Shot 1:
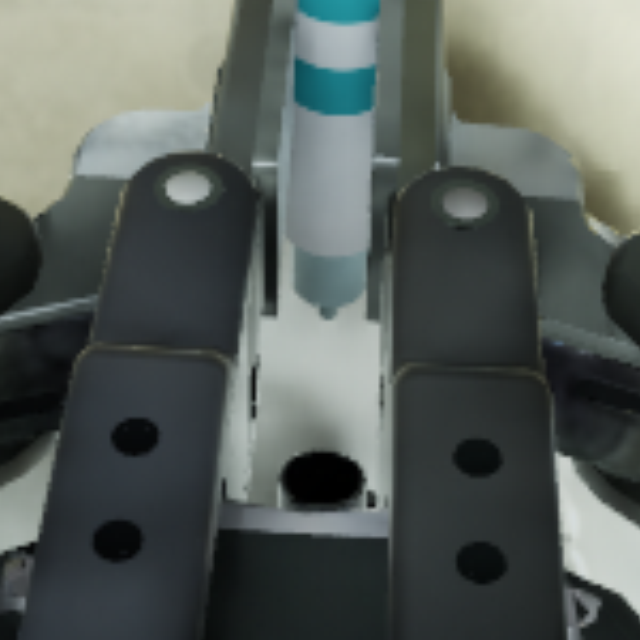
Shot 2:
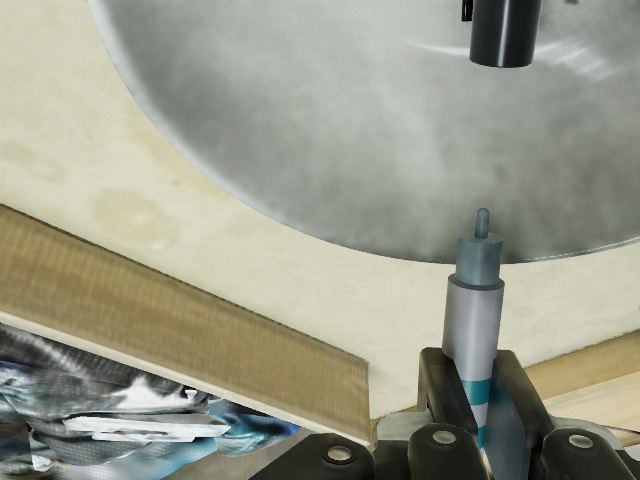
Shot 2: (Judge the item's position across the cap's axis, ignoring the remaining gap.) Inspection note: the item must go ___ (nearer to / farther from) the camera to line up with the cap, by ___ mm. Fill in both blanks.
Farther from, 3.0 mm
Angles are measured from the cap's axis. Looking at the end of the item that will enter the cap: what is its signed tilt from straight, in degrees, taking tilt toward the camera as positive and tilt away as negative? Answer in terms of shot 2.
-10°
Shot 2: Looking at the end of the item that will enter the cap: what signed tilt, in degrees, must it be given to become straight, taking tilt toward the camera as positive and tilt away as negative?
10°
